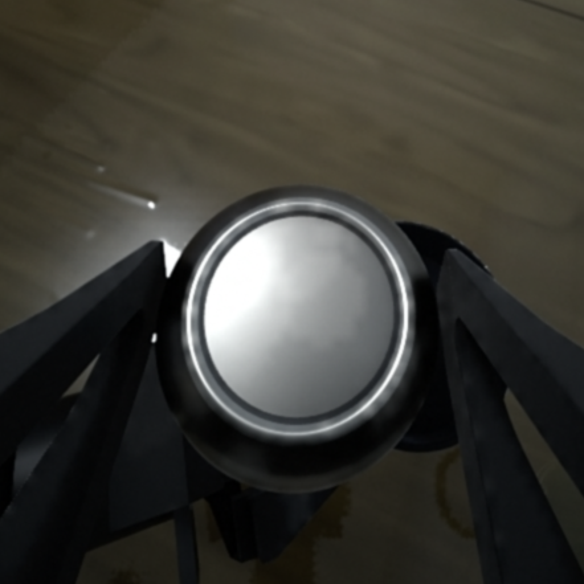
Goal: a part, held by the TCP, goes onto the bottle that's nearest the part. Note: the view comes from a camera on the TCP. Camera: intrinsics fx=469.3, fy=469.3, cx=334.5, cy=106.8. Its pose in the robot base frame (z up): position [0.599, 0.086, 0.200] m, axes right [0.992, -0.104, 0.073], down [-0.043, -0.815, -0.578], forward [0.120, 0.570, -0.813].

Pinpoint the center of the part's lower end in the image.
(300, 317)
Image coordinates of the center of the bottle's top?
(409, 321)
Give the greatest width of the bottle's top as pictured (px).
237 px
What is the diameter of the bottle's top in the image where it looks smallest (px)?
205 px
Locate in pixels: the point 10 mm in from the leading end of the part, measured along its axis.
(300, 307)
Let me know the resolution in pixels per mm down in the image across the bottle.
3.9
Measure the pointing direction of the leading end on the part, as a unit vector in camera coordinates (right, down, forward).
[-0.06, 0.59, 0.81]
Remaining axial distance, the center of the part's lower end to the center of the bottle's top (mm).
20.1 mm
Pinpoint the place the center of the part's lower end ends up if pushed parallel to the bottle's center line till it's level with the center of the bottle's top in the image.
(299, 333)
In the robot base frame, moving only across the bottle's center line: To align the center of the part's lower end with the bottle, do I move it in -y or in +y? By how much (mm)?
+y, 0.3 mm
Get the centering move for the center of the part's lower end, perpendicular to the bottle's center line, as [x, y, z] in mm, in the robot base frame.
[30.8, 0.3, 0.0]
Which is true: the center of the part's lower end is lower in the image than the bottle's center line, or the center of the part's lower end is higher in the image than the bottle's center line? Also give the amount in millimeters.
lower, 3.5 mm
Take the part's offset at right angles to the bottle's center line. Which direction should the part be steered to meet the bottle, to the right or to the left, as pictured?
It should be steered to the right.
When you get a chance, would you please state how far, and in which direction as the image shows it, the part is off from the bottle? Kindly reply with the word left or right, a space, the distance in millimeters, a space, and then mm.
left 30.6 mm
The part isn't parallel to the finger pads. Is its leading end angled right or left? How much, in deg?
0 deg
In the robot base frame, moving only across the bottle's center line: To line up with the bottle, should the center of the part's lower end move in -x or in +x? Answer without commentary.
+x
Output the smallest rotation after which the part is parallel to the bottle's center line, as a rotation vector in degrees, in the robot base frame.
[1, 0, 0]
